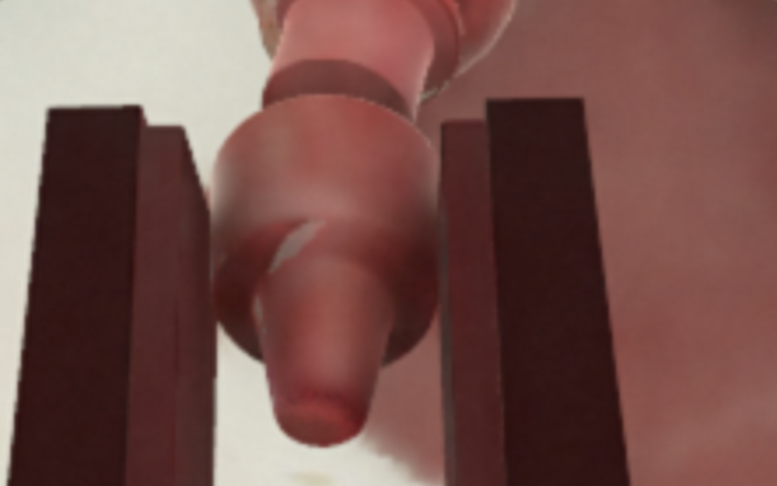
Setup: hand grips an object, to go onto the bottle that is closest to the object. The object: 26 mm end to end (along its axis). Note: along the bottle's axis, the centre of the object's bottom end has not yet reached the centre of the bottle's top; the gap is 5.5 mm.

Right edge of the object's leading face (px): (440, 203)
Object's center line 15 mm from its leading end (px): (323, 312)
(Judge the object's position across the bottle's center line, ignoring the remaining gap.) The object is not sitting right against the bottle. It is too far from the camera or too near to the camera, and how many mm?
Too far from the camera, by 2.1 mm.
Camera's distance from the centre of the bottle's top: 14.9 cm
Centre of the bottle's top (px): (335, 117)
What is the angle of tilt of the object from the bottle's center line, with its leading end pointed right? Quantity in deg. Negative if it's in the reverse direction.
-9
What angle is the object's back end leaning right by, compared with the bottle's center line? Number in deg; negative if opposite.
9
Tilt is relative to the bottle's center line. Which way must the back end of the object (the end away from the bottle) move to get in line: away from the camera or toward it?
Away from the camera
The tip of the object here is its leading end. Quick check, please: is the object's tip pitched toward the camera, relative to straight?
No
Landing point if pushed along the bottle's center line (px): (339, 137)
